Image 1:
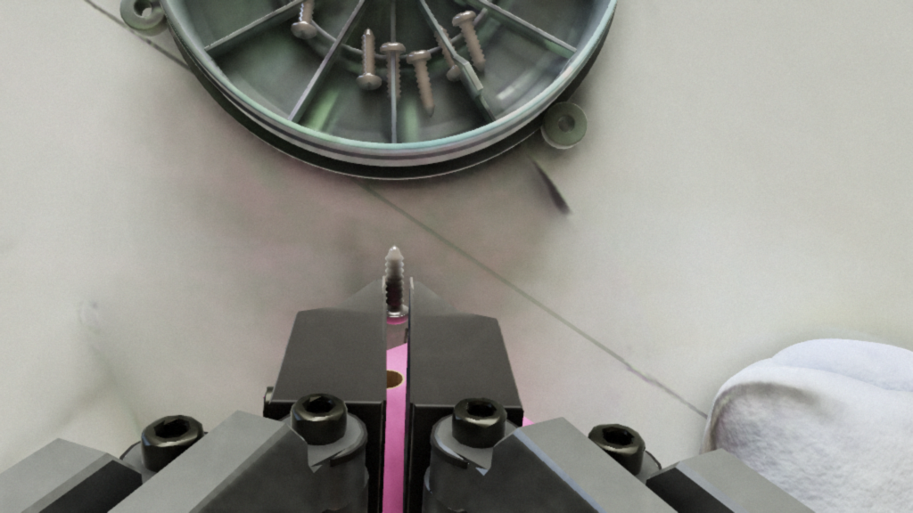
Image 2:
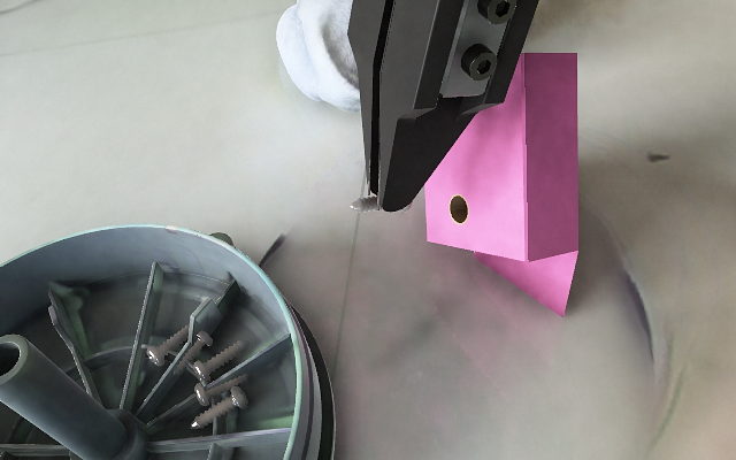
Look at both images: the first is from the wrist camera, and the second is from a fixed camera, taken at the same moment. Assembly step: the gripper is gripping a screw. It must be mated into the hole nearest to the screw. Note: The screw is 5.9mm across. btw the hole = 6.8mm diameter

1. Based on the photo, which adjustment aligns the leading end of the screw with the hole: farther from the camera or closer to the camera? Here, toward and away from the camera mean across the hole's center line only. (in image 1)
Farther
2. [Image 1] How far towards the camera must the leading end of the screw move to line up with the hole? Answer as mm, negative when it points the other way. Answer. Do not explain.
-4.1
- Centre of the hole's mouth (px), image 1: (386, 379)
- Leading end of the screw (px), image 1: (394, 320)
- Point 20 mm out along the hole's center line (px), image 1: (383, 290)
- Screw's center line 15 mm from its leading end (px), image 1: (394, 247)
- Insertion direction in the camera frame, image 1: [-0.02, 0.92, 0.38]
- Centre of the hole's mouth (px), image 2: (458, 209)
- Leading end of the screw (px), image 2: (407, 198)
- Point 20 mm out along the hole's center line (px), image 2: (391, 220)
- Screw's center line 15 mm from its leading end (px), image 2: (351, 206)
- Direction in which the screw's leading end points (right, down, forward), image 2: [0.85, -0.14, 0.50]
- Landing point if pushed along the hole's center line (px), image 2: (459, 191)
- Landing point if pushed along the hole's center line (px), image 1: (396, 389)
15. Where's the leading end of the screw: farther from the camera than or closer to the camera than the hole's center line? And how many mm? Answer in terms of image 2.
Closer, 1.3 mm
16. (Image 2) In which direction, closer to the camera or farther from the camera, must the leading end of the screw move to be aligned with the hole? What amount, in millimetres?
Farther, 1.3 mm
